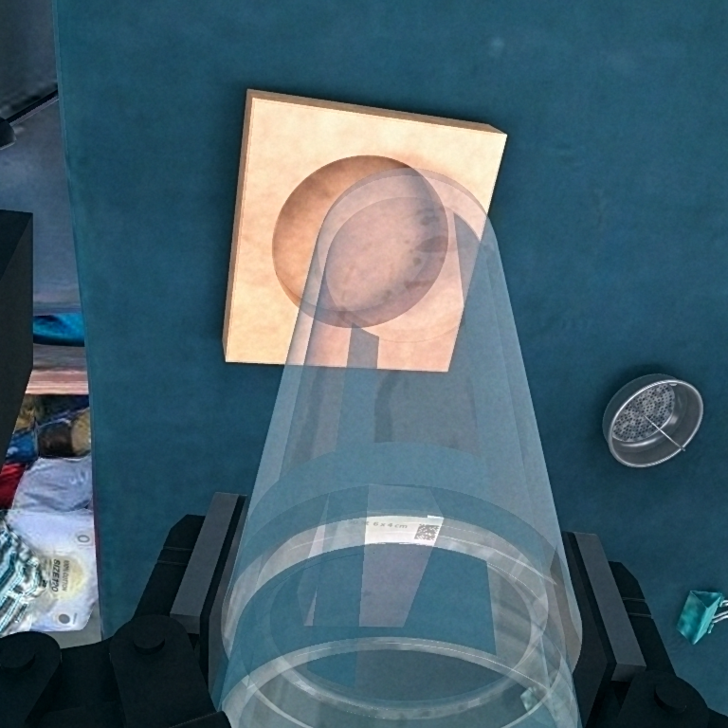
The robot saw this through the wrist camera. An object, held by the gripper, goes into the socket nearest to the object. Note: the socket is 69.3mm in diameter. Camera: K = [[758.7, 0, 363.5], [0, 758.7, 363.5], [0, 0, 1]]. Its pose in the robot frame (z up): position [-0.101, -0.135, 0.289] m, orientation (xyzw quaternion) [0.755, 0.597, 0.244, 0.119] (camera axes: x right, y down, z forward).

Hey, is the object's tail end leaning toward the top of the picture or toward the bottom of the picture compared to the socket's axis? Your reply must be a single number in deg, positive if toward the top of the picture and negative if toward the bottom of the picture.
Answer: -5

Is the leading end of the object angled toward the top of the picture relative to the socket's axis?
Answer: Yes

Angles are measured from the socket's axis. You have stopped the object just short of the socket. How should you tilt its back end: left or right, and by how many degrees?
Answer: Right, 16°

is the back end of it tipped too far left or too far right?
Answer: left

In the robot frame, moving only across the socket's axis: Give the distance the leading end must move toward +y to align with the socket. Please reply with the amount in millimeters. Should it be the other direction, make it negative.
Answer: -14

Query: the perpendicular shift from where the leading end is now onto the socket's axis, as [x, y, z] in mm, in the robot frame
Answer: [-2.3, -14.0, 0.0]

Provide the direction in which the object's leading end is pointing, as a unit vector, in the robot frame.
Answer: [-0.03, 0.29, -0.96]

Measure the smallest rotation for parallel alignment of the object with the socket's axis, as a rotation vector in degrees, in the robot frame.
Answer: [-17, -2, 0]

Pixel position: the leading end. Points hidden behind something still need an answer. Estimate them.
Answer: [406, 253]

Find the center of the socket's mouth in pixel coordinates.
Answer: [362, 246]

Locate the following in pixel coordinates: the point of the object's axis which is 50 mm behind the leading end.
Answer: [404, 320]

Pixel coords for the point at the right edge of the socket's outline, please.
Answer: [448, 239]

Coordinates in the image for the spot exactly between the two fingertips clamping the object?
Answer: [400, 546]

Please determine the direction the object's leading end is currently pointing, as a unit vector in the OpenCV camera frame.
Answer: [0.05, -0.55, 0.83]

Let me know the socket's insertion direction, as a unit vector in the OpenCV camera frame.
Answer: [-0.23, -0.47, 0.85]

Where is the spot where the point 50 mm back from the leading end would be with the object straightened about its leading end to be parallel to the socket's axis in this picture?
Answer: [449, 307]

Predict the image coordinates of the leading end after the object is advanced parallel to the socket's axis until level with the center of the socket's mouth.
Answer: [398, 243]
